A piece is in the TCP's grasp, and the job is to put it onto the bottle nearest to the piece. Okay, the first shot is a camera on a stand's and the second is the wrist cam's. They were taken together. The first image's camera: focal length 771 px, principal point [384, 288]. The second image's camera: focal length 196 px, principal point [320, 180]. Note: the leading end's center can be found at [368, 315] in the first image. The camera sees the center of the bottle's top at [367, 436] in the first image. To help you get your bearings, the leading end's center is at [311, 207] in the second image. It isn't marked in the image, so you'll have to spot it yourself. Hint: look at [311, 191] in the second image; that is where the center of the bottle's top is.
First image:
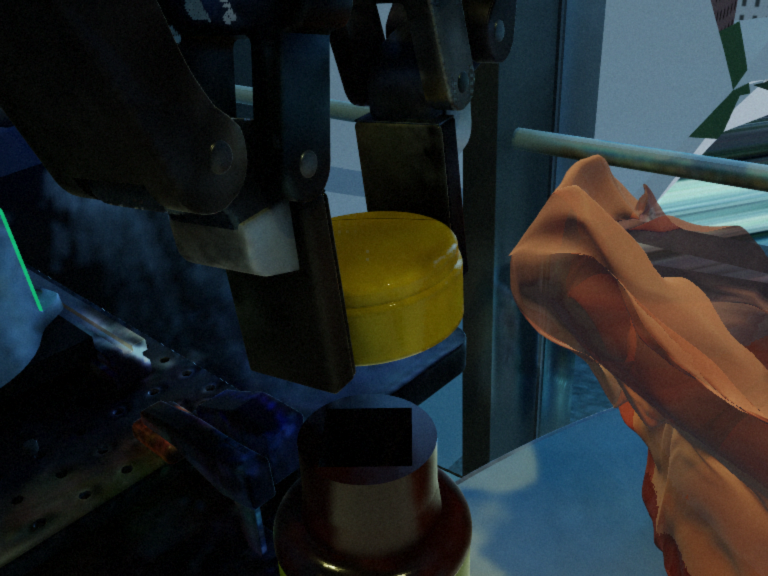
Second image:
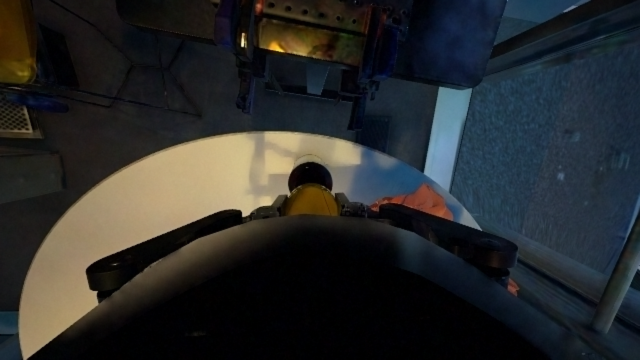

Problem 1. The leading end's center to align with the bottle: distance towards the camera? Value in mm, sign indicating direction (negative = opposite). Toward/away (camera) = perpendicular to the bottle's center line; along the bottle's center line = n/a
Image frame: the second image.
3
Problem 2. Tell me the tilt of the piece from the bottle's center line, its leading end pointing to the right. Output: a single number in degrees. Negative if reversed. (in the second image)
0
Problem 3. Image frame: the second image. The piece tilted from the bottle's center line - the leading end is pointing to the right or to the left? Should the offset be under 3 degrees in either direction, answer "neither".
neither
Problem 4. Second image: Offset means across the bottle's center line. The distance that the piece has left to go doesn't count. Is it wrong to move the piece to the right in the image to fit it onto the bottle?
No
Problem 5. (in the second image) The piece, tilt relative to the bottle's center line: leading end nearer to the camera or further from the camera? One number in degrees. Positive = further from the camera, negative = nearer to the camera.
5
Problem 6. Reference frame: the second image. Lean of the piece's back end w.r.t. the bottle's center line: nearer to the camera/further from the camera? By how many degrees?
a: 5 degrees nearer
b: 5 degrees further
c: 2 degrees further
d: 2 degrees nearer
a
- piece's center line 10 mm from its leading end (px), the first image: [362, 272]
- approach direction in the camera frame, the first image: [0.04, 0.88, 0.48]
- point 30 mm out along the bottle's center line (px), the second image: [311, 202]
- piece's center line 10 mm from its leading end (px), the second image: [311, 211]
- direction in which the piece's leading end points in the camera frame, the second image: [-0.06, -0.16, 0.99]
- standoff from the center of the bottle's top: 34 mm
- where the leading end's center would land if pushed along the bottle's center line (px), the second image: [310, 194]
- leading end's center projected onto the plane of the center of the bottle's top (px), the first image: [375, 441]
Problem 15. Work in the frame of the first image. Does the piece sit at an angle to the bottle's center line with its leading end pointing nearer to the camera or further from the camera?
nearer
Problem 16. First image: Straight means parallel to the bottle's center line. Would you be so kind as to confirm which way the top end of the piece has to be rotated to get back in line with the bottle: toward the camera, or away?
Toward
